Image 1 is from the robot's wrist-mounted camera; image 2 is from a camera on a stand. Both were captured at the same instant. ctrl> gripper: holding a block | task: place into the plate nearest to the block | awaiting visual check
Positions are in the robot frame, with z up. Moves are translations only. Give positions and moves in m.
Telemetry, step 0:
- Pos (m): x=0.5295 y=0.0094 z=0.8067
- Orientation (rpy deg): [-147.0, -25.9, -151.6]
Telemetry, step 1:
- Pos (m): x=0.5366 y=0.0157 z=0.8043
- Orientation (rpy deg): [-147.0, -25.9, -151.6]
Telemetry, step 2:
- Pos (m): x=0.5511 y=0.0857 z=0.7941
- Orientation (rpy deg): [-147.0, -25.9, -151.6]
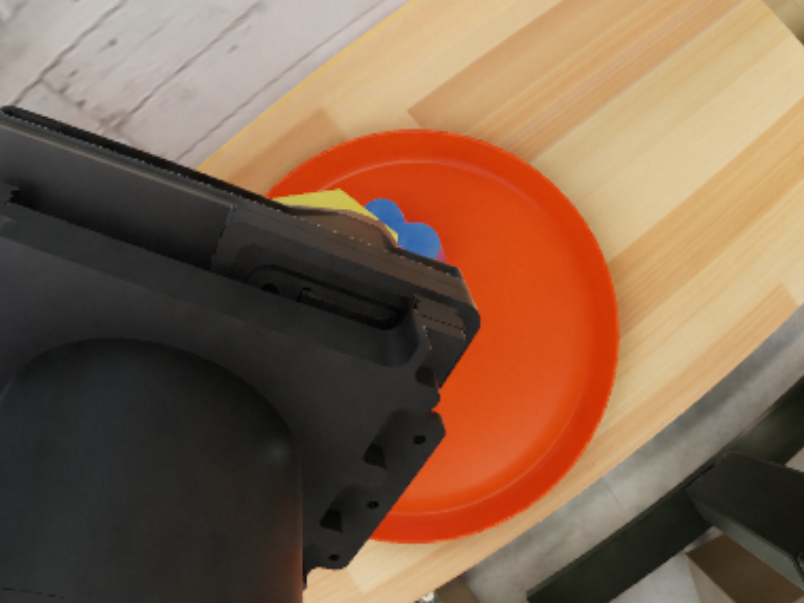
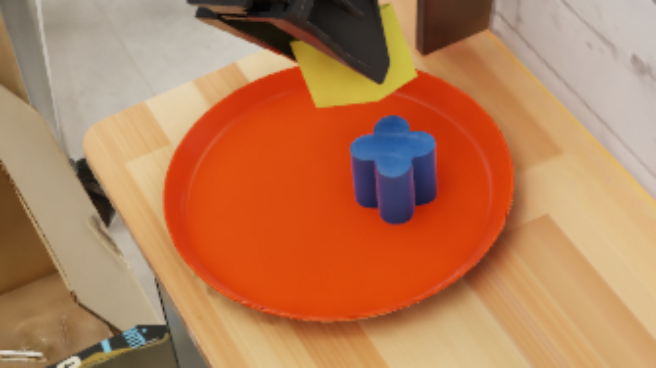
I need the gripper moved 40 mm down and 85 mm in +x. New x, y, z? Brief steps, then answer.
Now at x=0.5511 y=0.0857 z=0.7941
Move by x=0.0850 y=0.0000 z=-0.0400
x: 0.5511 + 0.0850 = 0.6361
y: 0.0857 + 0.0000 = 0.0857
z: 0.7941 - 0.0400 = 0.7541
=> x=0.6361 y=0.0857 z=0.7541

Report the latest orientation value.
[-147.0, -25.9, -151.6]
